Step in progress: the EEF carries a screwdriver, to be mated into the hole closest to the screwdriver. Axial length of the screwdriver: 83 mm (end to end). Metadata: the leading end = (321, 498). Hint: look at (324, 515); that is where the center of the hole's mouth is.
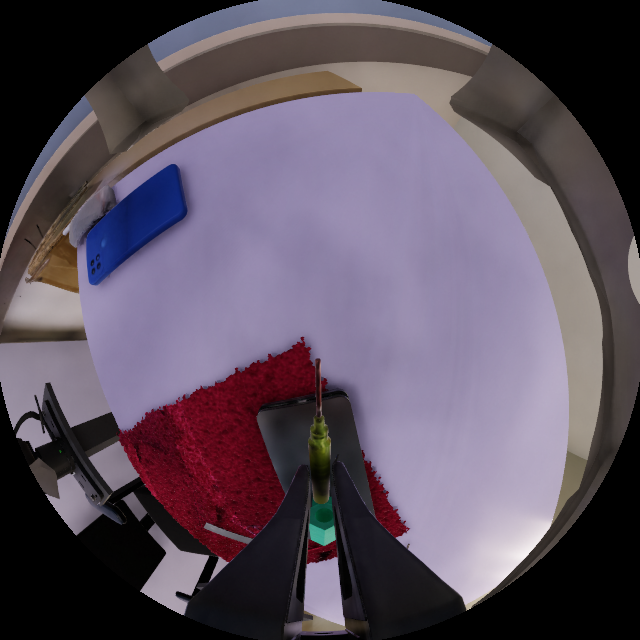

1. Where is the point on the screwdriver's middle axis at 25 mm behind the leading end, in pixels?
(320, 473)
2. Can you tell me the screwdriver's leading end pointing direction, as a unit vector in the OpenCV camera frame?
[0.02, 0.96, 0.27]
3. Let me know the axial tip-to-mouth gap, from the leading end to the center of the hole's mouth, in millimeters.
22 mm
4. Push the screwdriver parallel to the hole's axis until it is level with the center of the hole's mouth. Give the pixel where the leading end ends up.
(321, 512)
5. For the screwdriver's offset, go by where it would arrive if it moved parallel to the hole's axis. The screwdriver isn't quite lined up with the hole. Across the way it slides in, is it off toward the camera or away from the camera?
away
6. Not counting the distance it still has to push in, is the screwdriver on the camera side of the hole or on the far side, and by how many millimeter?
On the far side, 2 mm.
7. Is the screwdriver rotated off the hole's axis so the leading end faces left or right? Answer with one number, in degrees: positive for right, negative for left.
1
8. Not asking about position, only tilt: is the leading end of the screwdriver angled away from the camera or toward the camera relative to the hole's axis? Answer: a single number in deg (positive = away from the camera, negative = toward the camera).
-4
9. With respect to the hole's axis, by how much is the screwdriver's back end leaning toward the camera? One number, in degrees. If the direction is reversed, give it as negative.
-4
